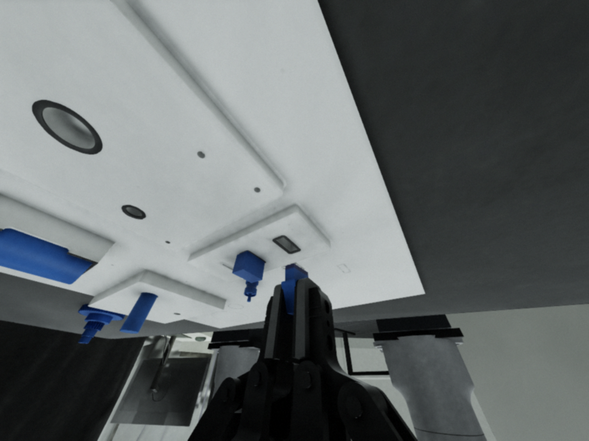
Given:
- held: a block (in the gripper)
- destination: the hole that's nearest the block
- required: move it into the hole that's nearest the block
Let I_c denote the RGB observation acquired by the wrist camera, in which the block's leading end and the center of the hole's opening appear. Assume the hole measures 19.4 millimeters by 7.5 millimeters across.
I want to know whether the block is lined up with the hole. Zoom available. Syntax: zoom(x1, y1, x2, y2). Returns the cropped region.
zoom(240, 190, 340, 290)
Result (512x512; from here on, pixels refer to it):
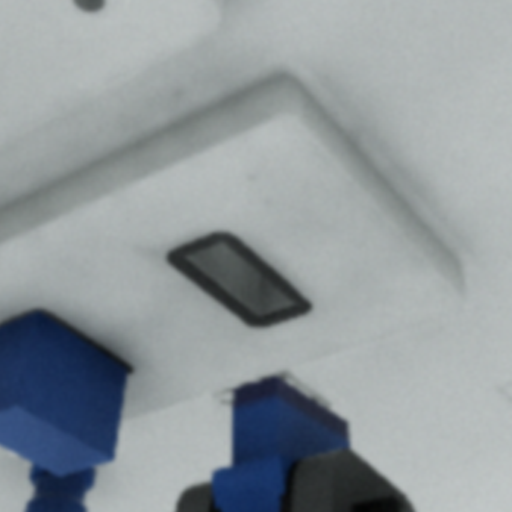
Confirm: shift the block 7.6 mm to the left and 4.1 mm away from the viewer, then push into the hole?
Not yet. Tilt the block's tail end 5° toward the viewer, pivoting on its leading end. Then make that move, and slide it straight in.
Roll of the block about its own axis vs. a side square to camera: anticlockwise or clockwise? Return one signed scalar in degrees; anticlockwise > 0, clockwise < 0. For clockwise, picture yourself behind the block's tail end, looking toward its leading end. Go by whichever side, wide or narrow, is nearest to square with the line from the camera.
32
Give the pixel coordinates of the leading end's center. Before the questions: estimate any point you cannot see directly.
(293, 406)
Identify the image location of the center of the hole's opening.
(241, 283)
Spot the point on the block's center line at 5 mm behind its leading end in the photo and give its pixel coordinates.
(293, 444)
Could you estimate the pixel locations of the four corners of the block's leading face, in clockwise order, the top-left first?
(232, 388), (276, 375), (349, 422), (307, 432)
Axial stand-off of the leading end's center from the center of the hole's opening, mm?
21.4 mm
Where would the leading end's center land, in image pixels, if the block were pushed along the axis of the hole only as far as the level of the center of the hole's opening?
(294, 268)
